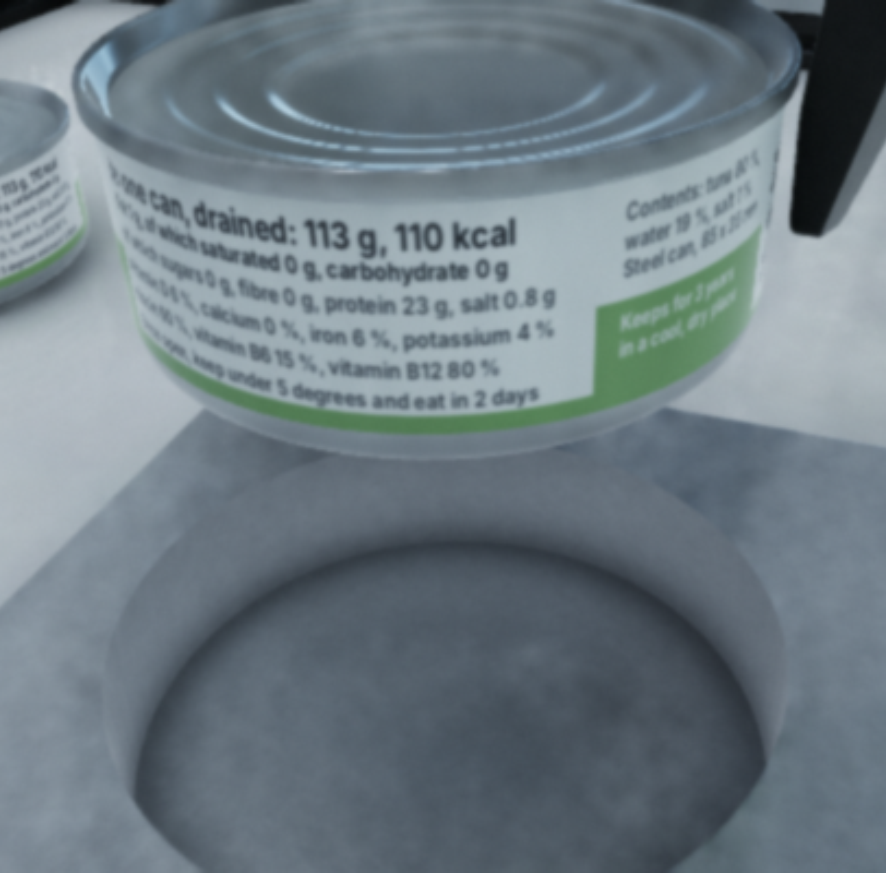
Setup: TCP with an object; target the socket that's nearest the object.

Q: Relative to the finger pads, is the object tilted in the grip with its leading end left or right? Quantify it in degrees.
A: Left, 0.2 degrees

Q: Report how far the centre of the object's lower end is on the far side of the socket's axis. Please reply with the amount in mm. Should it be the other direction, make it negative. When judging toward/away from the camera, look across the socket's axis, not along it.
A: 34.0

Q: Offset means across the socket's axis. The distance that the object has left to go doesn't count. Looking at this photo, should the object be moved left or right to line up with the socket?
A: It should be moved left.

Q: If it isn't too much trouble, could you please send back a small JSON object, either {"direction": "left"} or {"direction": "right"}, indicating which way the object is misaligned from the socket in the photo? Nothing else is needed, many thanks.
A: {"direction": "right"}

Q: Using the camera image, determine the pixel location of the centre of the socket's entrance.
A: (444, 628)

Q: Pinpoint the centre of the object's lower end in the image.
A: (447, 296)

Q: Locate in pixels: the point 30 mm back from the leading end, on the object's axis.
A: (437, 79)

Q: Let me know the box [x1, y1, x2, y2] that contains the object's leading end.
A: [149, 183, 744, 469]

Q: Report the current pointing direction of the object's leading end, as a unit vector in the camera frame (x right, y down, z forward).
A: [0.03, 0.82, 0.57]

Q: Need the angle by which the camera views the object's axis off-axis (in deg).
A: 62.5 degrees

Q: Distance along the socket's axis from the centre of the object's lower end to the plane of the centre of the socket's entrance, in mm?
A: 29.8 mm

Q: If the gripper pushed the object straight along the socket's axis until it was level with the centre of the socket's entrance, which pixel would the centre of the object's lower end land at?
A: (454, 471)
